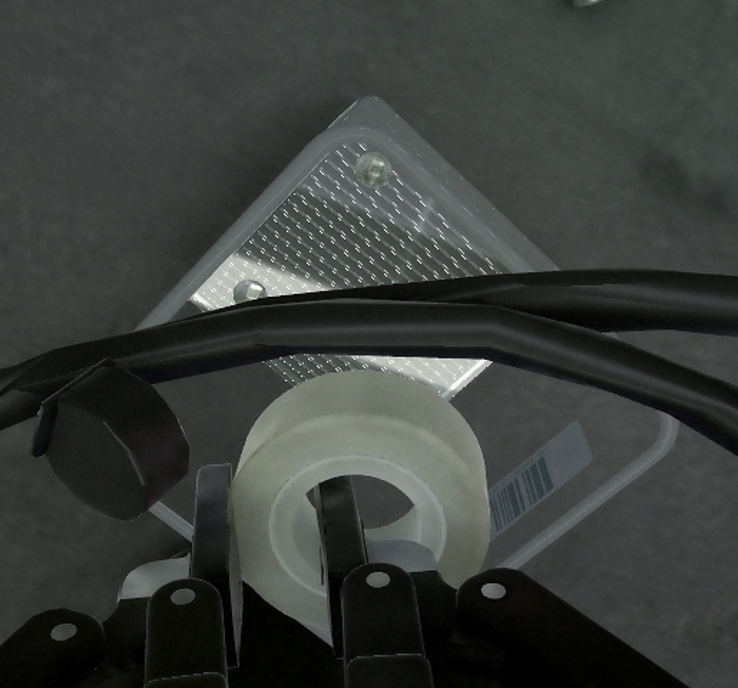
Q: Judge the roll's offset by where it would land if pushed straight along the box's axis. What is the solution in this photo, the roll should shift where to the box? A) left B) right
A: B
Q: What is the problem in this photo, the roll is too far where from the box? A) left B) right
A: A
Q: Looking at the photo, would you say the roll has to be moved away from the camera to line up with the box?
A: No
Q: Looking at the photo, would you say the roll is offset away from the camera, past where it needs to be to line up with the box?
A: Yes
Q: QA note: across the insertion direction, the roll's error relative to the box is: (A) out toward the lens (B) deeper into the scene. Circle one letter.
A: B
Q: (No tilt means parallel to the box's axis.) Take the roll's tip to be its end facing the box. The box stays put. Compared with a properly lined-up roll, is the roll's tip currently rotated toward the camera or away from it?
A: The tip is rotated 2° away from the camera.
